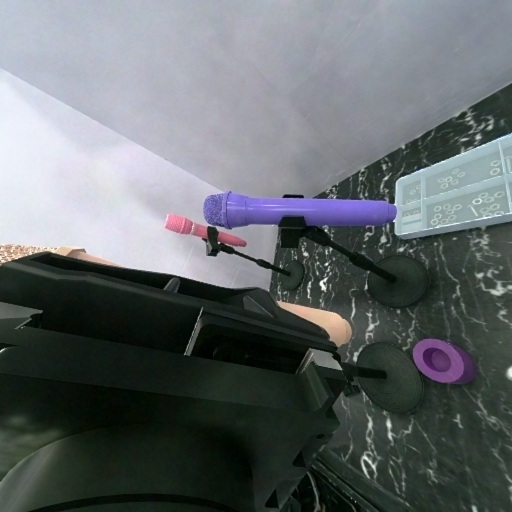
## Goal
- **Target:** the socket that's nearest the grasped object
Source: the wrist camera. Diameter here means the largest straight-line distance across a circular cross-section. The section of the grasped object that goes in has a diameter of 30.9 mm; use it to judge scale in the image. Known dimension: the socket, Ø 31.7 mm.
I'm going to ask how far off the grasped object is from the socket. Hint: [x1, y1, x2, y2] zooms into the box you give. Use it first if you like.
[280, 230, 480, 430]
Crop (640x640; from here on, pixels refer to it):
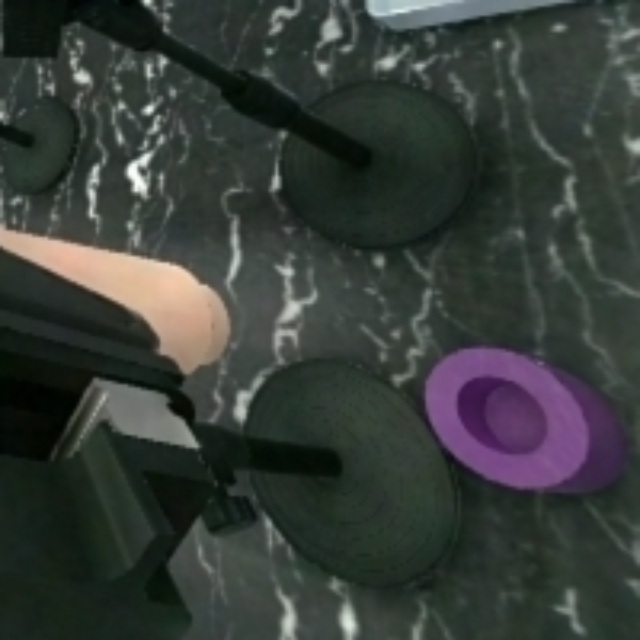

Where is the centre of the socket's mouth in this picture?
[499, 414]

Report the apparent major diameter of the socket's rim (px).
99

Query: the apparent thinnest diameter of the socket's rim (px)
70

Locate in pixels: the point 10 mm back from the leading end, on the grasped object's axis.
[173, 319]

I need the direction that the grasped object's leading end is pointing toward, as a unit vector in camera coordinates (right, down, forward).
[0.89, 0.24, 0.38]

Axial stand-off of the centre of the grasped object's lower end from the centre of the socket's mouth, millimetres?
Can't tell exactly from this far: probably 196 to 239 mm. A closer look would settle it.

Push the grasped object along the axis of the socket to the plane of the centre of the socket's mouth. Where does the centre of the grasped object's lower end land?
[499, 403]

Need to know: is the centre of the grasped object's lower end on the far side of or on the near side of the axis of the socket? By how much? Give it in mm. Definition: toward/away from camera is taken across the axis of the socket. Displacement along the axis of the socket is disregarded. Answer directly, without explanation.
0.2 mm to the far side

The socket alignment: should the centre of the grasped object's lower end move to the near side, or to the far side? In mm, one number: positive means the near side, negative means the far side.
0.2

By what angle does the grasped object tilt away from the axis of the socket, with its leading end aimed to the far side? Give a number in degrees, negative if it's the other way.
-7

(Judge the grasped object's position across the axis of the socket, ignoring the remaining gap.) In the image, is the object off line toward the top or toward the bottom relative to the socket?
Toward the top

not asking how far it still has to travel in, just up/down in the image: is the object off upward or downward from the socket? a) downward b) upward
b
